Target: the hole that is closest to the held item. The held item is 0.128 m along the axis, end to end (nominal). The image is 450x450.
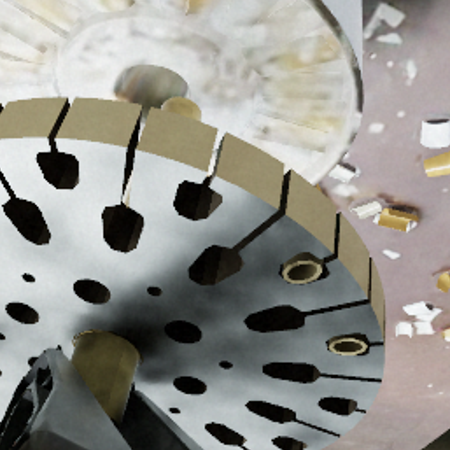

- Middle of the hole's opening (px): (153, 93)
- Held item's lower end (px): (181, 113)
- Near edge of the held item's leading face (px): (185, 97)
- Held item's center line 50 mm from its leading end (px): (146, 227)
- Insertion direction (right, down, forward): [0.20, -0.84, 0.50]
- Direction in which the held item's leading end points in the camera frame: [0.24, -0.73, 0.64]
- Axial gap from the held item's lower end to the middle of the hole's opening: 7 mm
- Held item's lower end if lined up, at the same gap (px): (149, 109)
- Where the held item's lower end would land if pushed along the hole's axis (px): (184, 97)
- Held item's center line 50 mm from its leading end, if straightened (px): (151, 248)
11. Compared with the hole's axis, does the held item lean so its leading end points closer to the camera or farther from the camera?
Farther
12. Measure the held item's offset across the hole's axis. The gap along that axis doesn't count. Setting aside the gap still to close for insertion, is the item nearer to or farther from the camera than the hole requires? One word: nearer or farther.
nearer
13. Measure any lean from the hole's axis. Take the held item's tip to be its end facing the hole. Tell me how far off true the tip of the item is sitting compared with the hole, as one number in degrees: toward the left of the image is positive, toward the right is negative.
-3.3°
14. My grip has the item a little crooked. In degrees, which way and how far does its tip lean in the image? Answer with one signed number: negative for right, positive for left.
-3.3°
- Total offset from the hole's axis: 10 mm
